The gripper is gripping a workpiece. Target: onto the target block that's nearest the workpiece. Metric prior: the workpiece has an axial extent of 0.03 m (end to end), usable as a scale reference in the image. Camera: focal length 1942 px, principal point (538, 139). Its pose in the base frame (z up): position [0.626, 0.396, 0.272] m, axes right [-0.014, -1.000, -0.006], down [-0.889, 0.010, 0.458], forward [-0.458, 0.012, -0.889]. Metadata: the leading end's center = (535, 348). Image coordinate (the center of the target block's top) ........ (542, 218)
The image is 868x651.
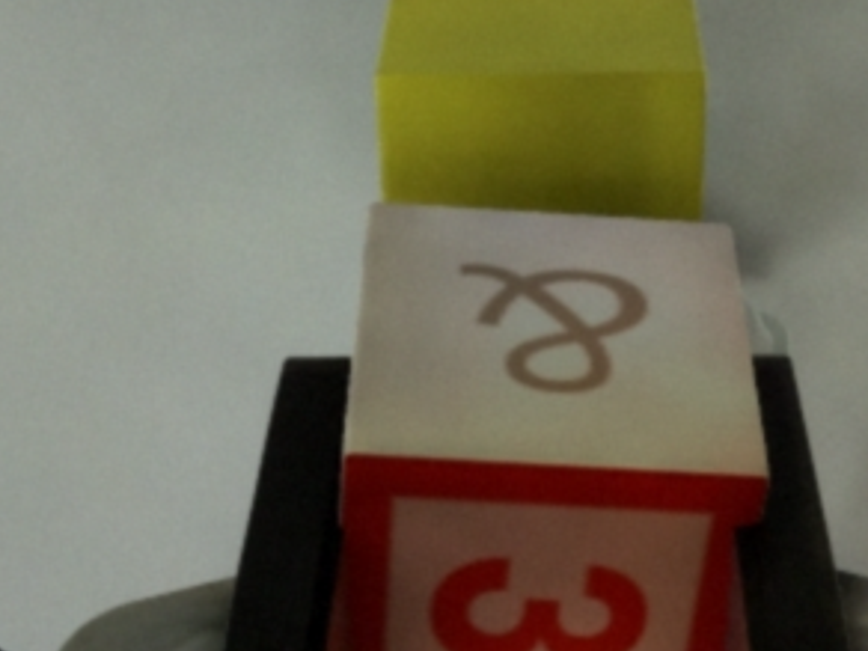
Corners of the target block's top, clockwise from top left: (371, 73), (708, 69), (700, 353), (388, 355)
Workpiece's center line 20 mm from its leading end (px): (538, 515)
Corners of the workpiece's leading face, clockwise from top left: (368, 197), (732, 220), (685, 482), (356, 464)
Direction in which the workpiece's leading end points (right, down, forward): [-0.01, -0.57, 0.82]
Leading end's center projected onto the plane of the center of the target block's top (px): (536, 292)
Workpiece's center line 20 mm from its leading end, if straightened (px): (533, 490)
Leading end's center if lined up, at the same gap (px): (541, 271)
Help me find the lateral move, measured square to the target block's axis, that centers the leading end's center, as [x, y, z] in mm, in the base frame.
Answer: [7.7, -0.6, 0.0]
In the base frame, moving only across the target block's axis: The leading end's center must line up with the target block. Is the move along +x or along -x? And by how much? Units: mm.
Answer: 8 mm +x
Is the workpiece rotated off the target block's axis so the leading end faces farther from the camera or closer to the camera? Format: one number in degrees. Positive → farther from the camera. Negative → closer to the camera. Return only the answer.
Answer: -7.3
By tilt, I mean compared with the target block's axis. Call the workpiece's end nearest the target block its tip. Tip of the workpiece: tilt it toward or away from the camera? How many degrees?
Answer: Away, 7.3°
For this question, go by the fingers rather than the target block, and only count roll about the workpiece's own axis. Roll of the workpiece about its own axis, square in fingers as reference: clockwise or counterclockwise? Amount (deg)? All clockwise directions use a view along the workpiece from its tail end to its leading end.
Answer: 5.3° clockwise
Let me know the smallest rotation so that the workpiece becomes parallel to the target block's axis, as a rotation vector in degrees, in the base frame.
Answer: [-1, 7, 0]
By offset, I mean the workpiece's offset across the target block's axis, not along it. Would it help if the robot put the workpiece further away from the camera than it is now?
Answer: No
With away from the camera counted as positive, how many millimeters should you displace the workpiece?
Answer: -8 mm
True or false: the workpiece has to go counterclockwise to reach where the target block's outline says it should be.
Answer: True.
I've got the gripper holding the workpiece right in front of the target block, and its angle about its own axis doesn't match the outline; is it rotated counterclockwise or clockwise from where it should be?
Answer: It's rotated 5.7° clockwise from where it should be.
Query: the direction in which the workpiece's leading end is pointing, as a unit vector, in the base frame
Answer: [0.13, 0.02, -0.99]
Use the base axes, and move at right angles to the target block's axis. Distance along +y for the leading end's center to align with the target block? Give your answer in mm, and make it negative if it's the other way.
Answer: -1
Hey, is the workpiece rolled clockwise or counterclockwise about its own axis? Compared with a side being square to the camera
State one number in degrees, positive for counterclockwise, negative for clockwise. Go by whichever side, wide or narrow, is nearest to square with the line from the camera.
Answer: -5.6
